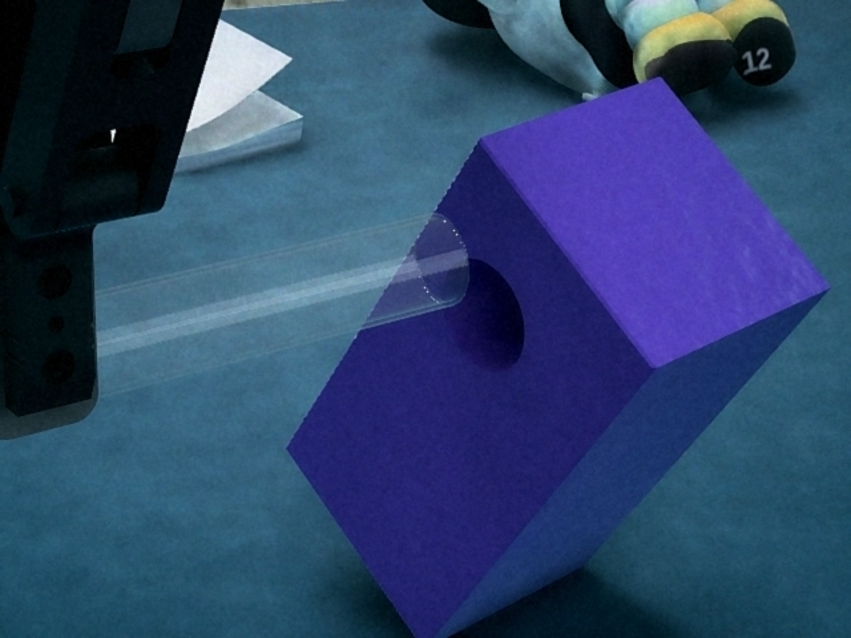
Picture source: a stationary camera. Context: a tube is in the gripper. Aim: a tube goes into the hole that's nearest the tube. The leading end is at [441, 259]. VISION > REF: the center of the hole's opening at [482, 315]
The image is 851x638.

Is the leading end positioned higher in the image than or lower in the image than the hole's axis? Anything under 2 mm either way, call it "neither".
higher

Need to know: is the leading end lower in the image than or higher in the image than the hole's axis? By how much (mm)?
14.0 mm higher

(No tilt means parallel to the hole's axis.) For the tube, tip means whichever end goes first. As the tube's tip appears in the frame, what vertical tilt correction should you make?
Tip tilted up

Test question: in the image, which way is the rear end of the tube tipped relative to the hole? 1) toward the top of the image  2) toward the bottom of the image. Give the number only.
1

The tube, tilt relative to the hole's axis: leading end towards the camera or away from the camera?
towards
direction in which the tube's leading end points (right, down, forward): [0.81, -0.22, 0.54]
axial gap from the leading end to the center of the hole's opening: 7.1 mm
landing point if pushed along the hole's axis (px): [466, 249]
